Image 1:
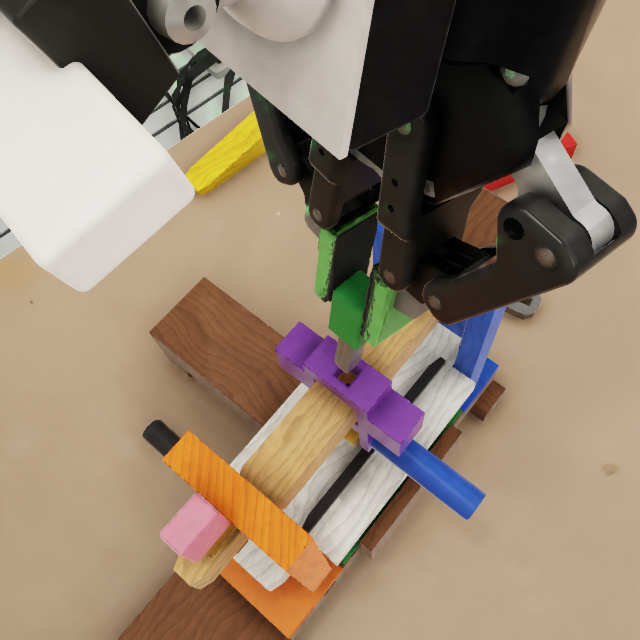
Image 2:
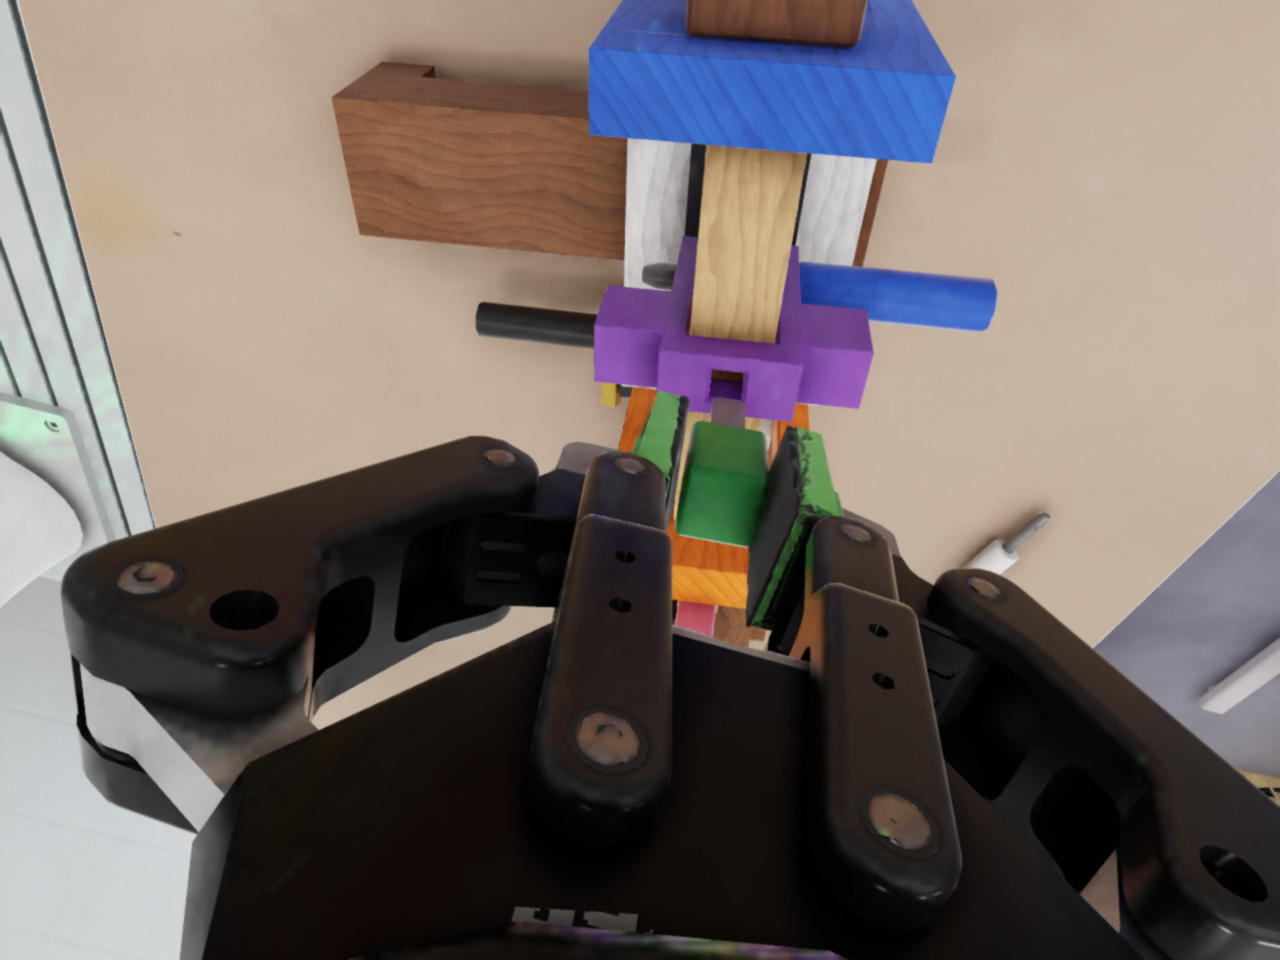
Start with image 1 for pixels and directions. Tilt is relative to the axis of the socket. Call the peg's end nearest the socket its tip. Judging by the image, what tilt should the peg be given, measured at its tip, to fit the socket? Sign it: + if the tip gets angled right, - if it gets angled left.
10°
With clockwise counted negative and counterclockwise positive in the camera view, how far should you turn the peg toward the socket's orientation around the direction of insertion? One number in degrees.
+4°
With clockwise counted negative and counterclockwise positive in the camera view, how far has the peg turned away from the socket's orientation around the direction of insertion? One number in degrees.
-4°
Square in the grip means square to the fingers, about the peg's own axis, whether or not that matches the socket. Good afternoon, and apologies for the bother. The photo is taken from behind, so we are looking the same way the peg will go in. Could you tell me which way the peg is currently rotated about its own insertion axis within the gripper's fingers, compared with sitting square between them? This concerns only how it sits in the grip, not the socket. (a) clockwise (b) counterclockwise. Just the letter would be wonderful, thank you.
b
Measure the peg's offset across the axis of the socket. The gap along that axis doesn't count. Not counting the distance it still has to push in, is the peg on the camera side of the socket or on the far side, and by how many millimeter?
On the camera side, 1 mm.
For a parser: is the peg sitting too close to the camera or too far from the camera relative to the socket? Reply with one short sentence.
It is too close to the camera.
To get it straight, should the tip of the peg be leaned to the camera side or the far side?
Lean it 10° to the far side.
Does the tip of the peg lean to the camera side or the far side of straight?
It leans to the camera side, by 10°.
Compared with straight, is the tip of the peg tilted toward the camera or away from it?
The tip is tilted 10° toward the camera.
